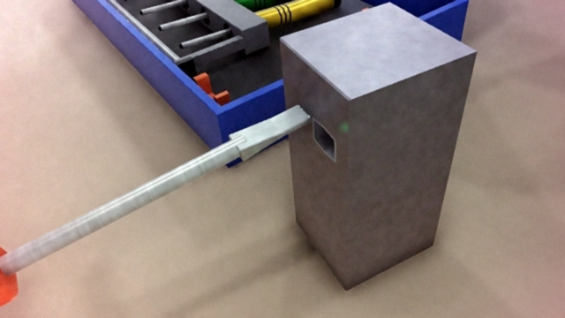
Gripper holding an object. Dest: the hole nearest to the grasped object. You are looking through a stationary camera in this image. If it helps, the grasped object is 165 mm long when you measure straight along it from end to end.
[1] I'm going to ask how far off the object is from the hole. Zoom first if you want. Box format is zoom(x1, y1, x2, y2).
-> zoom(220, 50, 390, 220)
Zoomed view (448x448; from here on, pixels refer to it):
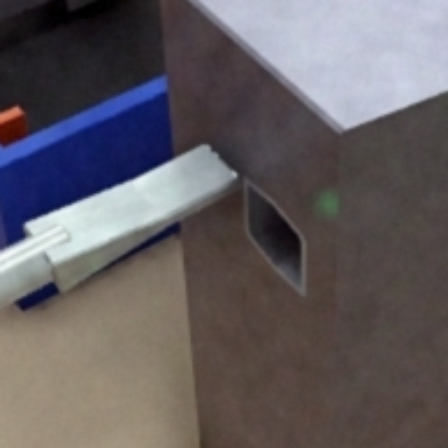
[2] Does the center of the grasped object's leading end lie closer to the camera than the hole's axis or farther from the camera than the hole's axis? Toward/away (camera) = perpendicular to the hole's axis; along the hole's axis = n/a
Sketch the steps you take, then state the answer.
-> Leading end at (224, 164), hole at (273, 236)
Gap along the axis ≈ 0.6 mm
Pushed straight in, it lands at (228, 163)
Its miss has a component of 15.8 px farther from the camera
Scale that way ≈ 3.05 px/mm
Offset = 15.8 / 3.05 = 5.2 mm
So: farther
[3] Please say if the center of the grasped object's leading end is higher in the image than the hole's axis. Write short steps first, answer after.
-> Leading end at (224, 164), hole at (273, 236)
Gap along the axis ≈ 0.6 mm
Pushed straight in, it lands at (228, 163)
Its miss has a component of 84.4 px up in the image
Scale that way ≈ 8.11 px/mm
Offset = 84.4 / 8.11 = 10.4 mm
So: yes
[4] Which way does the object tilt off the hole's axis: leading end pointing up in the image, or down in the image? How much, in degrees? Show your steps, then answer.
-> Leading end at (224, 164)
20 mm back along its center line: (84, 236)
If it were straight, that would be at (80, 219)
The difference has a component of 17.0 px down in the image
At about 8.29 px/mm, that's 17.0 / 8.29 = 2.1 mm
Its rear end leans asin(2.1 / 20) = 6° that way, so its leading end points up in the image
So: up, 6°
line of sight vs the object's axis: 72°
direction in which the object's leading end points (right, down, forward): [0.86, -0.46, 0.22]
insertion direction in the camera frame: [0.89, -0.36, 0.29]
